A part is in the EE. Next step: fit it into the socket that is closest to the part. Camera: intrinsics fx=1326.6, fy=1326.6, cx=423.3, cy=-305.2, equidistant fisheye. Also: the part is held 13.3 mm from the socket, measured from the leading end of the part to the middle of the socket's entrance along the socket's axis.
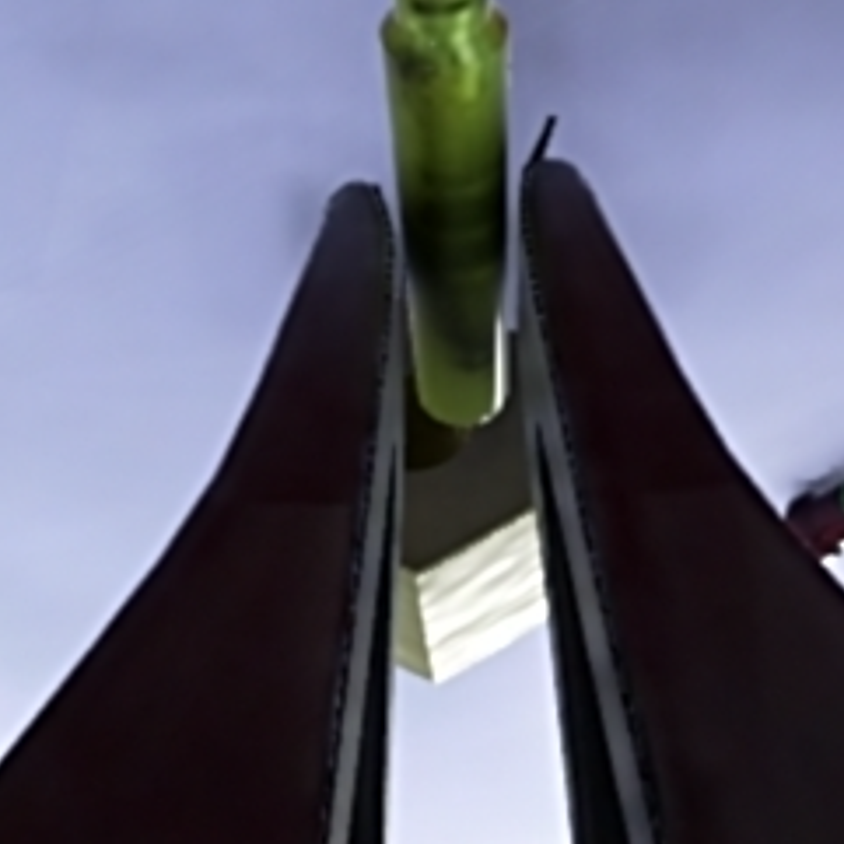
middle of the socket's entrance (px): [413, 423]
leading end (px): [462, 392]
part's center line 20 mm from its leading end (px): [456, 267]
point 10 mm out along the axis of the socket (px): [406, 377]
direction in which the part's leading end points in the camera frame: [0.05, 0.88, 0.48]
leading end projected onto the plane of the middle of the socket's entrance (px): [466, 452]
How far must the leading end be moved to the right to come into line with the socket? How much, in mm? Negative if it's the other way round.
-5
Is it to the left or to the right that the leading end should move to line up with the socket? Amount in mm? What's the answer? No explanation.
5 mm left
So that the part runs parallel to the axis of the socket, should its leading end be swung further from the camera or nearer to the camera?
further
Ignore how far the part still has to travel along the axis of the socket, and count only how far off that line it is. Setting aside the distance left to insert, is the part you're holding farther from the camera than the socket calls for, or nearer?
Nearer
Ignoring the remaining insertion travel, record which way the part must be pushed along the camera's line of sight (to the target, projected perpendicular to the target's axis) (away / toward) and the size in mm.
Away, 4 mm
